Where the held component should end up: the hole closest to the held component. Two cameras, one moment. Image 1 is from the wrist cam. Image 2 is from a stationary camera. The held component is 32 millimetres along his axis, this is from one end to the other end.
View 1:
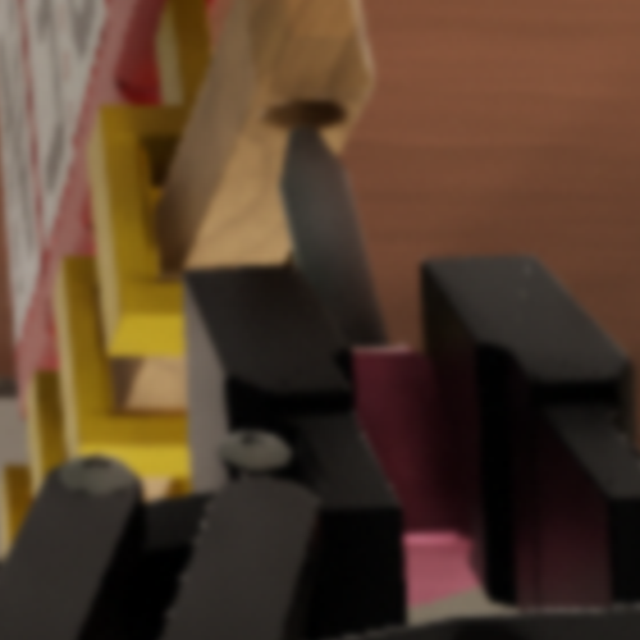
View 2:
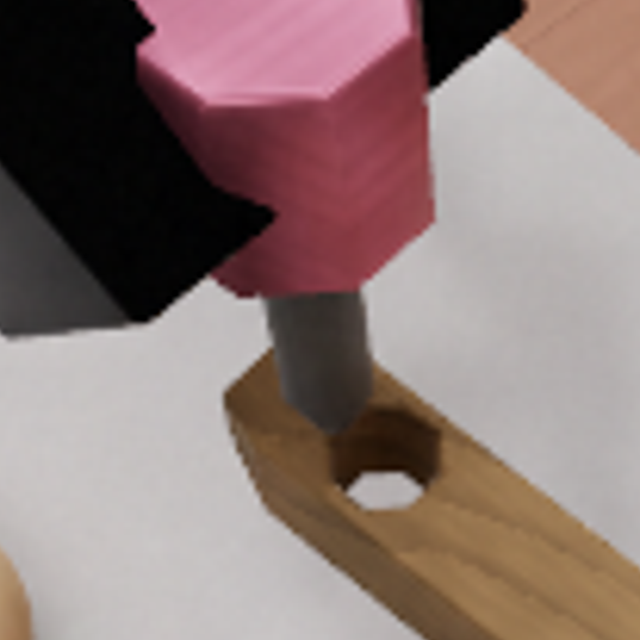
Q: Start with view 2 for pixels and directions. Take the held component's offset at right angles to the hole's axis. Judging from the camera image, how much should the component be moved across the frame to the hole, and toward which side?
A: 2.9 mm toward the right

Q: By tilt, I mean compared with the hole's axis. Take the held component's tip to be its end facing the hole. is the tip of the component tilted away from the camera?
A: no

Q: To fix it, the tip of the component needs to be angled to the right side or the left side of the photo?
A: It needs to be angled to the left side.

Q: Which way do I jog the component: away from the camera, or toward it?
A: toward

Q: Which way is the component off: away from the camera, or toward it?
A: away

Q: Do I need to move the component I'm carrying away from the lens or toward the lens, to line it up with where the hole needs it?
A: I need to move it toward the lens.
